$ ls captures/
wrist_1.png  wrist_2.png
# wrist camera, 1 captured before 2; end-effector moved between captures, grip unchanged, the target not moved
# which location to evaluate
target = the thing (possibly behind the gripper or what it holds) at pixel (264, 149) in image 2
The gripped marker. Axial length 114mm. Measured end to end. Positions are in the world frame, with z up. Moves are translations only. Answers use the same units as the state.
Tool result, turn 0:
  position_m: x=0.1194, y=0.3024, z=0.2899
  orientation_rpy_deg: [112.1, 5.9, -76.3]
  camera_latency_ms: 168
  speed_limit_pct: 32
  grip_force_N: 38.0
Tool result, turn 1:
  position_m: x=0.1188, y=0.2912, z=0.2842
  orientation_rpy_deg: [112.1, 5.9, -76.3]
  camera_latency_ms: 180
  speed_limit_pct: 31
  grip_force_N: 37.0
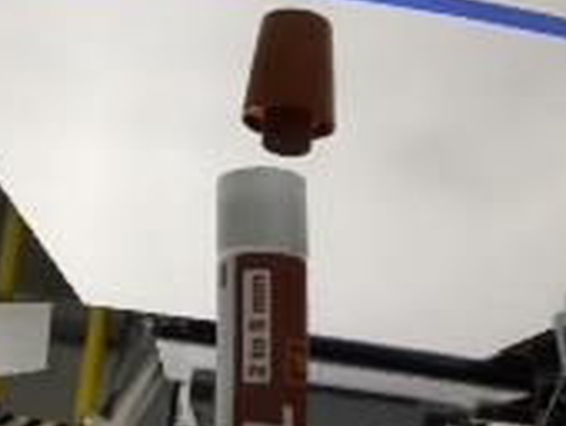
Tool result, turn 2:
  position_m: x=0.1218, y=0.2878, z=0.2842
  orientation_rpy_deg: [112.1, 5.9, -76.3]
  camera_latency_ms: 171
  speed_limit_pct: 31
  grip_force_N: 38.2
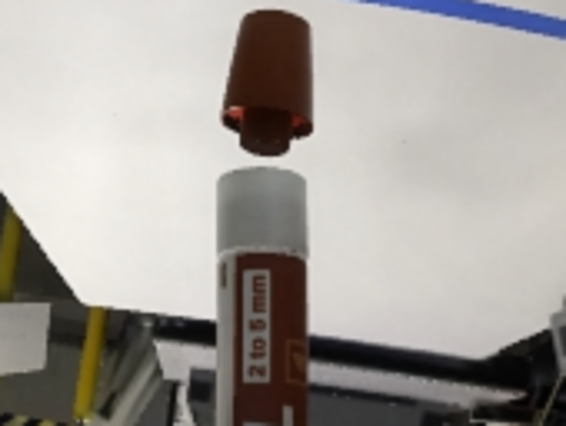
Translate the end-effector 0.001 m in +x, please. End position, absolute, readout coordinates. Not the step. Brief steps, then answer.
Now at x=0.1218, y=0.2878, z=0.2842
Move by x=0.0010, y=0.0000, z=0.0000
x: 0.1218 + 0.0010 = 0.1228
y: 0.2878 + 0.0000 = 0.2878
z: 0.2842 + 0.0000 = 0.2842
=> x=0.1228, y=0.2878, z=0.2842
